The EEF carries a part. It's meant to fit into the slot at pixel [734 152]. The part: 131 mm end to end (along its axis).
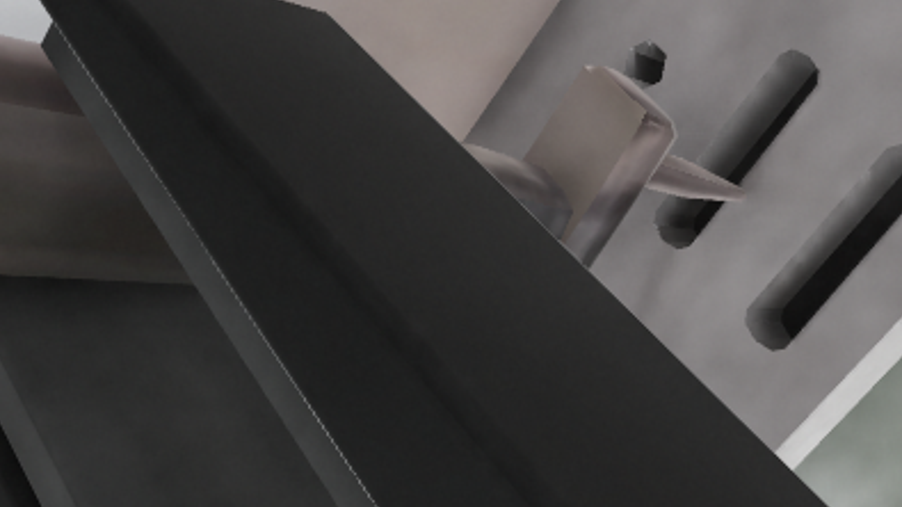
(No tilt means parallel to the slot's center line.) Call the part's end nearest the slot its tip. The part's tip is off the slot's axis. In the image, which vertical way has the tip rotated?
Down
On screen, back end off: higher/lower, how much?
Higher, 2°
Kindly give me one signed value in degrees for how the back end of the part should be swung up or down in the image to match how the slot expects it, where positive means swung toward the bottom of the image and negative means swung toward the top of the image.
+2°
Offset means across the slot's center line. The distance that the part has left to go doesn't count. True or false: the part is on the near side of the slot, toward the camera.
False
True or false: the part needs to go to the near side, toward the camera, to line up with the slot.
True
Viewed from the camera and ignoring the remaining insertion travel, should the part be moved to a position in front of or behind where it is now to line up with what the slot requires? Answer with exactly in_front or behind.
in_front
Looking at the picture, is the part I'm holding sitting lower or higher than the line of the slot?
lower
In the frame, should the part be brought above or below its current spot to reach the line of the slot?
Above
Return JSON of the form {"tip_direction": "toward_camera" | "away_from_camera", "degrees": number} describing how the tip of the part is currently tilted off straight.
{"tip_direction": "toward_camera", "degrees": 4}
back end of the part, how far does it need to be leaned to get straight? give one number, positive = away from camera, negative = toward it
-4°
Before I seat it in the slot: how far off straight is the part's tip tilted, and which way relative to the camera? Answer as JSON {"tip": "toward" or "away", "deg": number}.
{"tip": "toward", "deg": 4}
